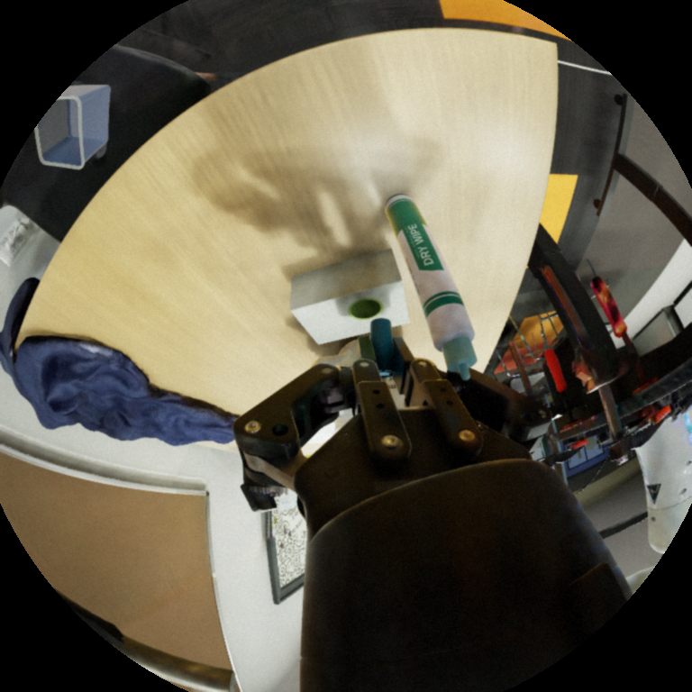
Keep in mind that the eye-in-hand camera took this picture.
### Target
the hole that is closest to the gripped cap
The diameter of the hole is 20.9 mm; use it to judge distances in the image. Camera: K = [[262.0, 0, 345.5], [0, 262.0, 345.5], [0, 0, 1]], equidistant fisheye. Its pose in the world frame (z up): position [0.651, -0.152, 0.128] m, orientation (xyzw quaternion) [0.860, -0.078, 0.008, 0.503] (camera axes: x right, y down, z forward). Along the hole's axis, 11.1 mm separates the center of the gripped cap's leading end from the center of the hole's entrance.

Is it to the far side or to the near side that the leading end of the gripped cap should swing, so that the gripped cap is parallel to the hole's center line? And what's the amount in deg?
7° to the far side

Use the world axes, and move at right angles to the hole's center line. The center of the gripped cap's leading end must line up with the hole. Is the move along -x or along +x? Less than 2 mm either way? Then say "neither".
-x

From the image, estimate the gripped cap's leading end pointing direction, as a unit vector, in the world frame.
[0.13, 0.14, -0.98]

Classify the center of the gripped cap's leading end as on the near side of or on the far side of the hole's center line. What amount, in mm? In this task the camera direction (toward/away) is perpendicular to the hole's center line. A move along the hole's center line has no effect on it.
2.1 mm to the far side

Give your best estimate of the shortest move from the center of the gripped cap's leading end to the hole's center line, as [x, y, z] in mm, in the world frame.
[-8.5, 1.5, 0.0]

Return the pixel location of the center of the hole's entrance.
[365, 309]

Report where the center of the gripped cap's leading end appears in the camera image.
[380, 322]

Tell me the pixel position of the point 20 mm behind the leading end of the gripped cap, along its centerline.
[381, 350]

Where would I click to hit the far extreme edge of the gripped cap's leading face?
[381, 326]

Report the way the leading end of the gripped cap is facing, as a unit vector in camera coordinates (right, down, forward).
[0.02, -0.93, 0.36]

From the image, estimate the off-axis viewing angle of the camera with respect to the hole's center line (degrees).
53

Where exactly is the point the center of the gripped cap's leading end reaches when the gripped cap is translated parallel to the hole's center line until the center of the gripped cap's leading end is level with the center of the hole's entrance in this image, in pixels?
[378, 309]
